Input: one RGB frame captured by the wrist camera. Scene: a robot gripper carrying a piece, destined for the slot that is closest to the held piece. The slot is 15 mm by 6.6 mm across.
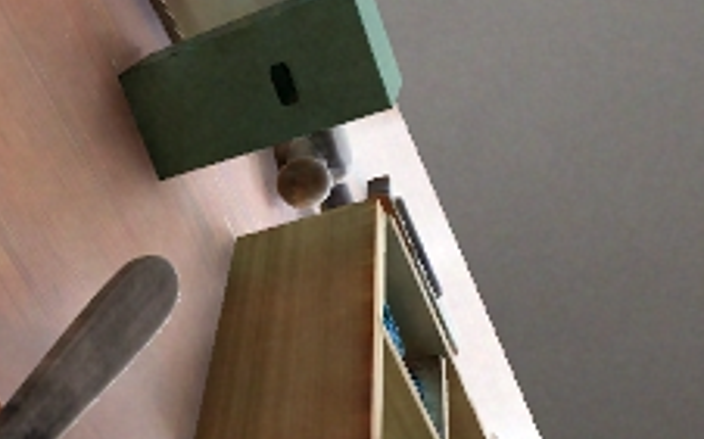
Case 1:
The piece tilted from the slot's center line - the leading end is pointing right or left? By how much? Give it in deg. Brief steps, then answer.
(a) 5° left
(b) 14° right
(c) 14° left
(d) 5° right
Leading end at (167, 267)
30 mm back along its center line: (79, 367)
If it were straight, that would be at (119, 334)
The difference has a component of 42.0 px left
At about 5.7 px/mm, that's 42.0 / 5.7 = 7.4 mm
Its tail end leans asin(7.4 / 30) = 14° that way, so its leading end points right
Final answer: b
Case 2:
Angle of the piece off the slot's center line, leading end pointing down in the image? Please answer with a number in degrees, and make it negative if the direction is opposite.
-20
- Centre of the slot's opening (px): (283, 84)
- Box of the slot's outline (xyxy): [269, 62, 298, 106]
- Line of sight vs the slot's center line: 15°
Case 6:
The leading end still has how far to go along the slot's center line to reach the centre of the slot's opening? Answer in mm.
Hard to tell at this size: roughly 167 to 204 mm. A closer look would settle it.
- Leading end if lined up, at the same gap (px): (132, 278)
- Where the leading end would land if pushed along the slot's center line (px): (305, 75)
